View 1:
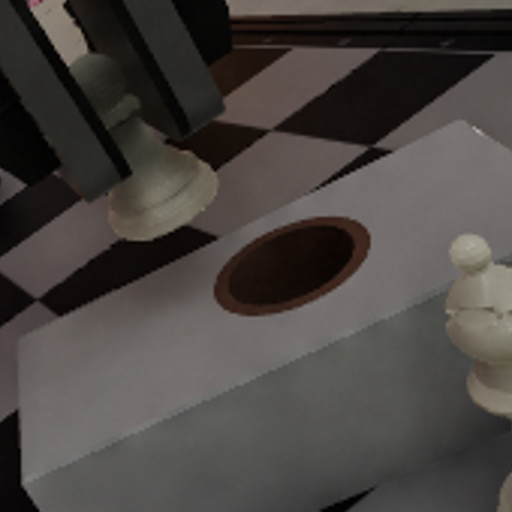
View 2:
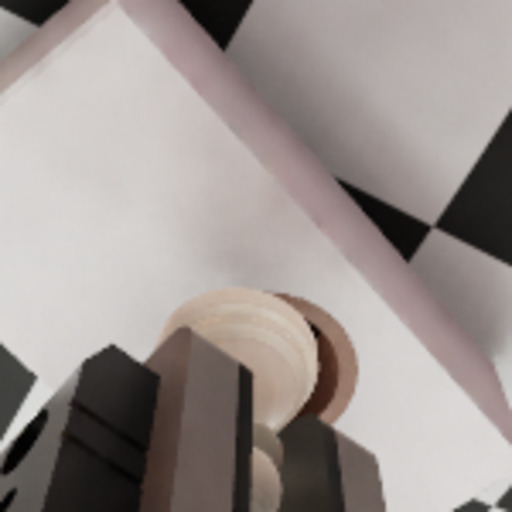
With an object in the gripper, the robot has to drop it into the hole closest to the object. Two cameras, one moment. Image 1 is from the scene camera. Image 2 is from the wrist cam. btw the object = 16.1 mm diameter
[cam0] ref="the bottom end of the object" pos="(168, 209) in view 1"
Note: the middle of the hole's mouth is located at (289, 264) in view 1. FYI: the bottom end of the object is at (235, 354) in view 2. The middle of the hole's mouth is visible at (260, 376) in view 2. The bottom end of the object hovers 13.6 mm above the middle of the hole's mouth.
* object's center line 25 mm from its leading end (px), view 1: (82, 63)
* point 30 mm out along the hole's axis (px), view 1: (194, 83)
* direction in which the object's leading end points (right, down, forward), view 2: [0.08, -0.35, 0.93]
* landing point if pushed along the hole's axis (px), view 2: (234, 287)
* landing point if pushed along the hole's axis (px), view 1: (209, 283)
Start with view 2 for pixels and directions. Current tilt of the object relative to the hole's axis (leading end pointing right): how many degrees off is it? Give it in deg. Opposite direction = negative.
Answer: 1
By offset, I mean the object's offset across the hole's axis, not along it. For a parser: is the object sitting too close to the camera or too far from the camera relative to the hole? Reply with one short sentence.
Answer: It is too close to the camera.
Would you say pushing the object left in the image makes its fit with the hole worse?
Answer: Yes
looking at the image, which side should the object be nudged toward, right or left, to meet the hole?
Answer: right
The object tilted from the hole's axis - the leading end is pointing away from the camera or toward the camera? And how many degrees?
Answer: 0°
